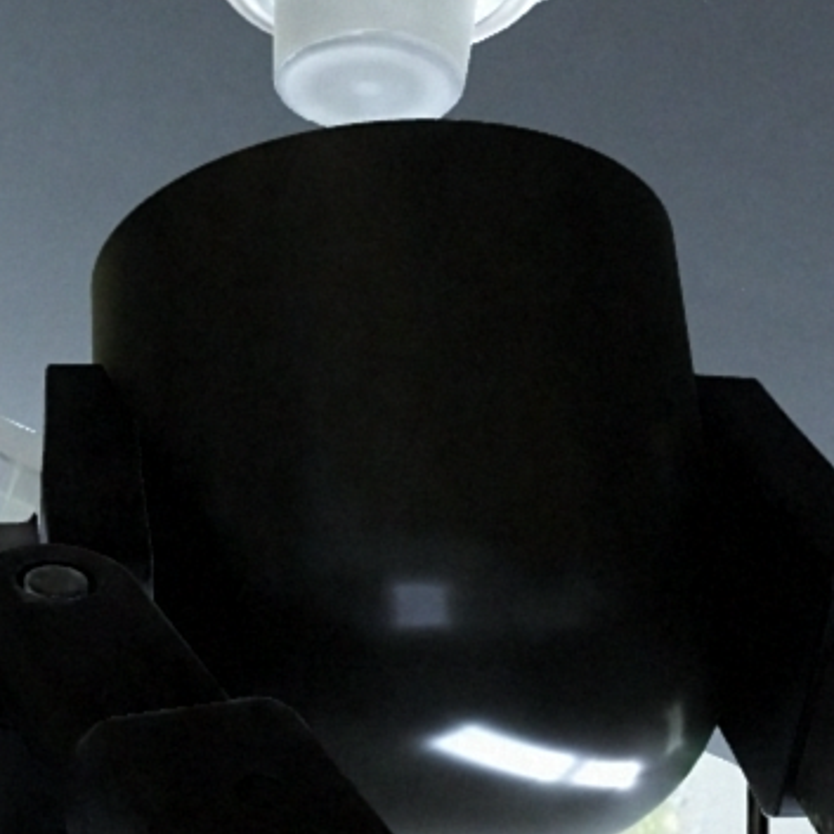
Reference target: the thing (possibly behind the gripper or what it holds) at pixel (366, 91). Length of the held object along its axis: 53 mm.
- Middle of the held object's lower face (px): [374, 282]
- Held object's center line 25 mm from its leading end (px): [394, 534]
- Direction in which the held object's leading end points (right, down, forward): [0.02, -0.90, 0.43]
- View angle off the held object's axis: 60.1°
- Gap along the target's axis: 18.1 mm
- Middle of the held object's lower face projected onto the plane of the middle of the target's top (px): [388, 108]
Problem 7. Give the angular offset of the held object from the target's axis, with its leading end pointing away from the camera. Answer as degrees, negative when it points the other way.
5.2
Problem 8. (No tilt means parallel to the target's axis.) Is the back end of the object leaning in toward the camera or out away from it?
toward
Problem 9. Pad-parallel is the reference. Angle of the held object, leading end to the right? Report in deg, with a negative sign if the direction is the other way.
0.0
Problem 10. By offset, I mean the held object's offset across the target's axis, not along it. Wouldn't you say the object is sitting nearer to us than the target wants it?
No
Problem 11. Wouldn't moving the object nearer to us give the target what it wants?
Yes
